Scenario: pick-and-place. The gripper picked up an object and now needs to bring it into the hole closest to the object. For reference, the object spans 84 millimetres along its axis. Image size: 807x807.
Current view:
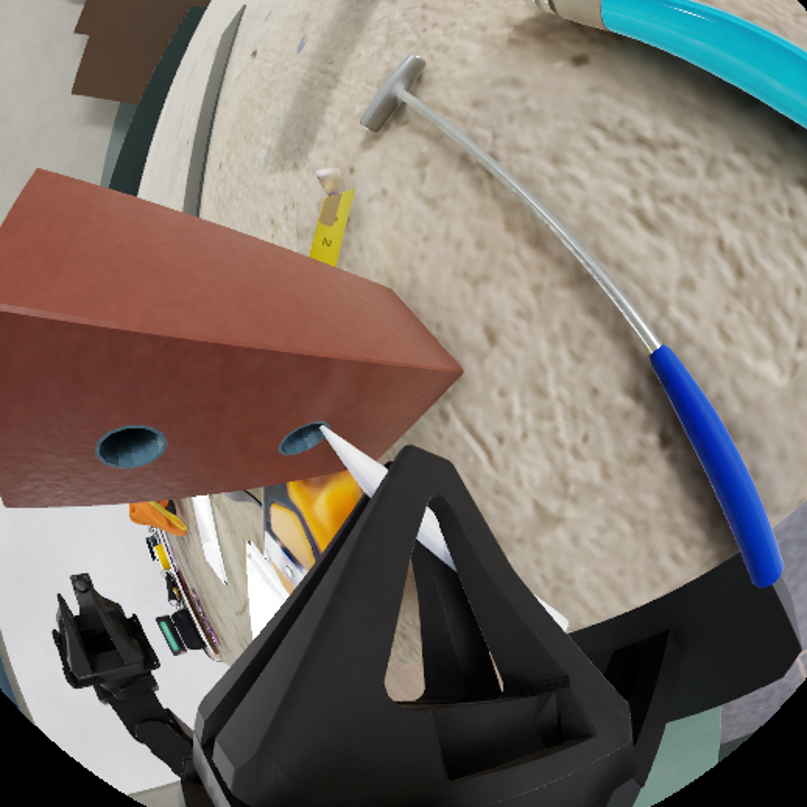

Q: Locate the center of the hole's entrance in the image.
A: (304, 439)

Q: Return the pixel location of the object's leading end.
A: (321, 426)

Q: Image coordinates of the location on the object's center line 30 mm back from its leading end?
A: (413, 514)

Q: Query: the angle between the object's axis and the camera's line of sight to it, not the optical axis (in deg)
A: 81.8 deg

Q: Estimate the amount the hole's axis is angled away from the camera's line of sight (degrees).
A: 65.6 deg

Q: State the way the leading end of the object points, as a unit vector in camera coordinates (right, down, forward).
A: [-0.72, -0.68, 0.15]

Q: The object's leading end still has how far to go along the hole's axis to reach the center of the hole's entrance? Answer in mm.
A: 1.3 mm

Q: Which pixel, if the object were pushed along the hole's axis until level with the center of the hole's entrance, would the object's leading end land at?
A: (318, 422)

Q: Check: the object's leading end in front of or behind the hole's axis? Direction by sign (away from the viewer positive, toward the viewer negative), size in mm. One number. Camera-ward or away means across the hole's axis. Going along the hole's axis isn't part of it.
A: -4.5

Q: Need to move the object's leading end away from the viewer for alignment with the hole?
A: Yes

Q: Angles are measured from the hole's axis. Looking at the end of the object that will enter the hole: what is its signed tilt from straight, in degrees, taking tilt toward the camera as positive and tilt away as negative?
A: 16.0°

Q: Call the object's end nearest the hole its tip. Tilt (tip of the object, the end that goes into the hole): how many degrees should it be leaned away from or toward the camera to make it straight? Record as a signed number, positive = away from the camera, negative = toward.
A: 16.0°

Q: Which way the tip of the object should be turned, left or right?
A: It should be turned to the right.

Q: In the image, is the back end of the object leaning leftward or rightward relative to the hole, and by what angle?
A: Rightward, 14.4°

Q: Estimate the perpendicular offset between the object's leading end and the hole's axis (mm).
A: 6.8 mm
